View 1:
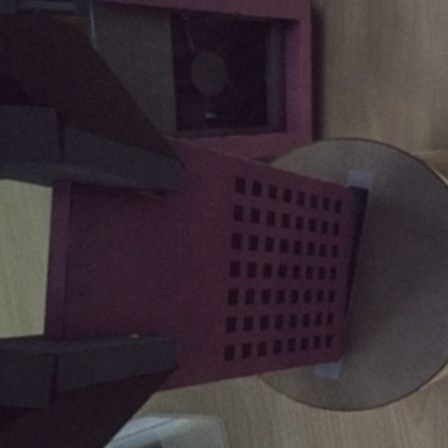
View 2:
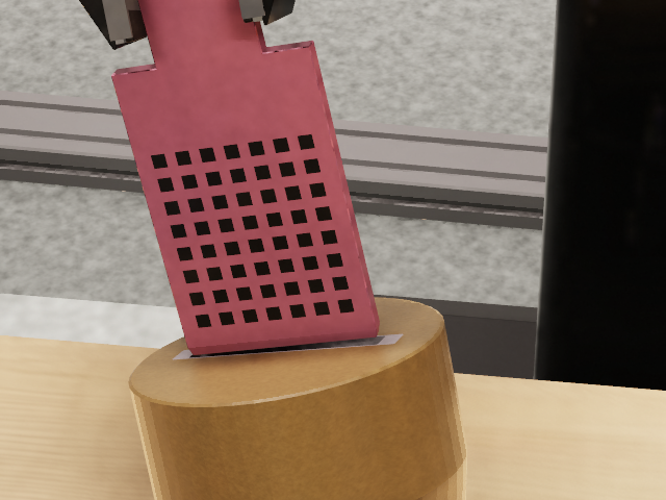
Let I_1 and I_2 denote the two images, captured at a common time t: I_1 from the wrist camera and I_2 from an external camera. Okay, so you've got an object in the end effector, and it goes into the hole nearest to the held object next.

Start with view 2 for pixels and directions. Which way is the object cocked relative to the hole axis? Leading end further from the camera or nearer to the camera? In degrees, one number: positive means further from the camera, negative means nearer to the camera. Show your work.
If it were straight, the object would be seen about 74° from end-on
It's seen about 65° from end-on
Its tail end leans 74 - 65 = 9° nearer to the camera, so its leading end points further from the camera
Final answer: 9
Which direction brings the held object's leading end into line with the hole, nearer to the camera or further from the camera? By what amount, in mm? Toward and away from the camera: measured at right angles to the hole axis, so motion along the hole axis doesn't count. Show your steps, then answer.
View 2: leading end at (285, 344), hole at (285, 347)
View 1: leading end at (343, 274), hole at (343, 274)
Let g be the gap along the axis, d the offset away from view 2's camera, and s the offset to the right in view 2
s ≈ 0.0 mm
In view 2 it looks 0.9 mm out along the axis: 0.96 g + 0.28 d = 0.9
In view 1 it looks 0.1 mm out along the axis: 0.32 g - 0.9 d - 0.3 s = 0.1
Solving: g = 0.9 mm, d = 0.2 mm
Final answer: nearer, 0.2 mm
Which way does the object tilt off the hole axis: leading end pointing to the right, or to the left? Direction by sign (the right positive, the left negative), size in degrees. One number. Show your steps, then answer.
Leading end at (285, 344)
50 mm back along its center line: (243, 182)
If it were straight, that would be at (250, 172)
The difference has a component of 8.7 px to the left
At about 3.66 px/mm, that's 8.7 / 3.66 = 2.4 mm
Its tail end leans asin(2.4 / 50) = 3° that way, so its leading end points to the right
Final answer: 3
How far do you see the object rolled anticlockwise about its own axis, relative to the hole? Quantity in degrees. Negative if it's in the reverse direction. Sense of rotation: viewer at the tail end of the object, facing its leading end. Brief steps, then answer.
Across its leading end, its midline runs from (194, 353) to (378, 334)
Matched to the hole, that would run from (198, 348) to (375, 339)
So it's rolled about 6° anticlockwise
Final answer: 6
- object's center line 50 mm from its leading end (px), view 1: (250, 269)
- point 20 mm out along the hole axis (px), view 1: (321, 273)
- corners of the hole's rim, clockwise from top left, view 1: (348, 185), (369, 188), (338, 363), (317, 359)
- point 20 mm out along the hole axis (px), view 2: (271, 279)
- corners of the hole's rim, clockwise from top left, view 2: (188, 357), (198, 349), (385, 335), (377, 344)
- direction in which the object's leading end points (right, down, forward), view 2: [0.22, 0.90, 0.38]
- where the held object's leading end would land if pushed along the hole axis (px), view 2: (285, 346)
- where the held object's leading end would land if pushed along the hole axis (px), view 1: (344, 274)
